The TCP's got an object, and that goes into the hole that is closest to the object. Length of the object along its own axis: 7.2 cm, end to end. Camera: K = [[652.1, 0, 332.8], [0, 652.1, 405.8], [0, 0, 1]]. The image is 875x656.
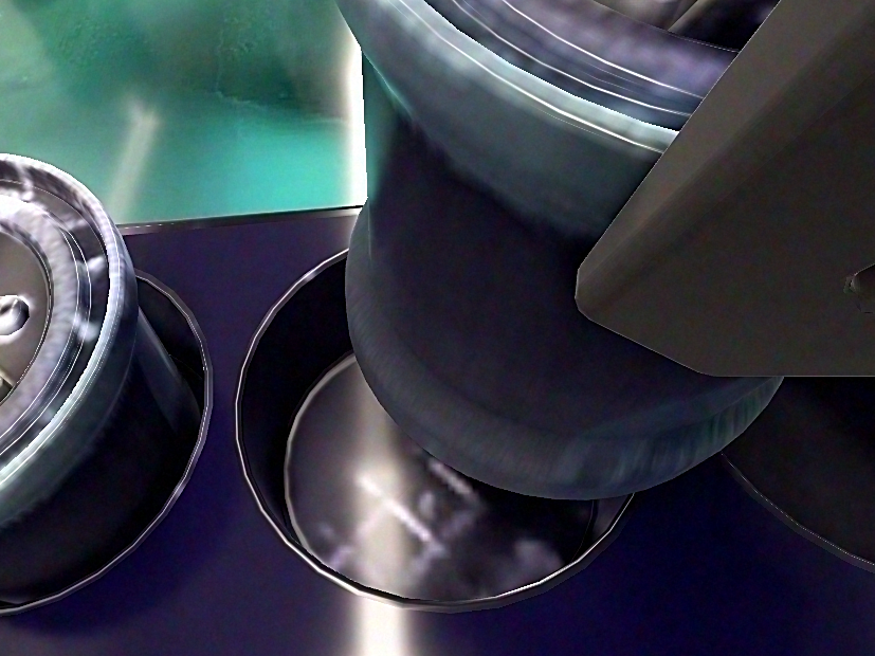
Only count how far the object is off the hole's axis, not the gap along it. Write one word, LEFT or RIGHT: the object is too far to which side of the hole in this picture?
RIGHT

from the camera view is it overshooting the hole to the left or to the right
to the right

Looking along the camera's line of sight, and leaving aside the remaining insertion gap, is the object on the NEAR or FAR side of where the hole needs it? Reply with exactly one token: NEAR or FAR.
FAR

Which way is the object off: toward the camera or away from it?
Away from the camera, 16.9 mm.

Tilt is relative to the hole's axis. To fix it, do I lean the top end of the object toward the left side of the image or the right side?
Left side

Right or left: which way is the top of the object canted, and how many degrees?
Right, 5 degrees

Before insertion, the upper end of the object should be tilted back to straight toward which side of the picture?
Left

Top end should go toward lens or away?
away

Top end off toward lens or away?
toward

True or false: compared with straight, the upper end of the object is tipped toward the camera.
True
